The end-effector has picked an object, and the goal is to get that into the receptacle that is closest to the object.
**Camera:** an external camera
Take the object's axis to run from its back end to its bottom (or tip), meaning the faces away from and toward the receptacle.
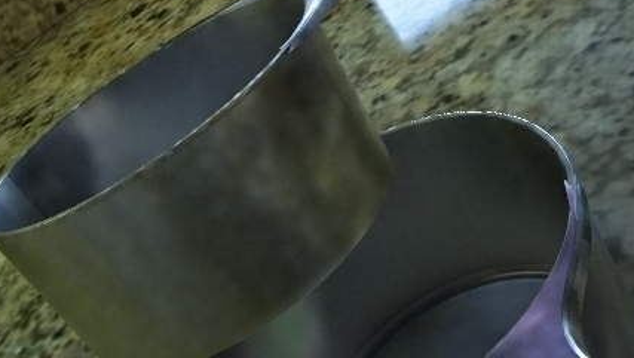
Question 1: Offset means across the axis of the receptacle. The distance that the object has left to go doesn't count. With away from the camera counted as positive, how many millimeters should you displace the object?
4.8 mm

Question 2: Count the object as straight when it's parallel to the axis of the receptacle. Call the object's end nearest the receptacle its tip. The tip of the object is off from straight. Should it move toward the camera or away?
away

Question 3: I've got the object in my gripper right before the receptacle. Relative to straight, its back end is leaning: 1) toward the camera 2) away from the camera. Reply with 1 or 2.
2

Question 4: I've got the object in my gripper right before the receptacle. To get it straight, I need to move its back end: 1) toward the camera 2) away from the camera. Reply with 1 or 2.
1

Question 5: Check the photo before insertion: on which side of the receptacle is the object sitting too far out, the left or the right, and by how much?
The left, 18.0 mm

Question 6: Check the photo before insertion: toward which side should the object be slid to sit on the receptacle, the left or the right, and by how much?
The right, 18.0 mm
